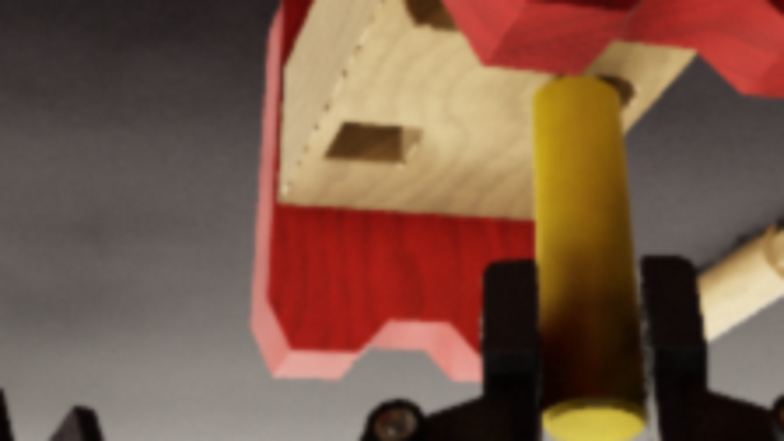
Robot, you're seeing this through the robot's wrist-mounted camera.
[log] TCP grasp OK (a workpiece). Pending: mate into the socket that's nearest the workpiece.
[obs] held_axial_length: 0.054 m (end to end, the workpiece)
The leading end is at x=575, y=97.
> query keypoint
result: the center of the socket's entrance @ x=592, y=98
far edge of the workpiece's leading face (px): x=579, y=121
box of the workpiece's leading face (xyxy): [532, 71, 619, 121]
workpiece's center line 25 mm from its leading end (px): x=583, y=232
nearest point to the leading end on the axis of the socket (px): x=593, y=106
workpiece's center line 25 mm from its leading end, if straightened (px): x=594, y=239
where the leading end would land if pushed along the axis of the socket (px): x=574, y=89
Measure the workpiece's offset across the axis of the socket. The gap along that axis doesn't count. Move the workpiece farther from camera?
Yes
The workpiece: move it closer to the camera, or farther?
Farther
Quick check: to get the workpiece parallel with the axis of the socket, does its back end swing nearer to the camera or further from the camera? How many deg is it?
7° further
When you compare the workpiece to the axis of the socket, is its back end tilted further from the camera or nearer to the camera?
nearer
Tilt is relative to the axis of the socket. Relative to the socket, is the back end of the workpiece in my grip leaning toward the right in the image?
No
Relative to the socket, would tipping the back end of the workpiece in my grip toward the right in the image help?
Yes
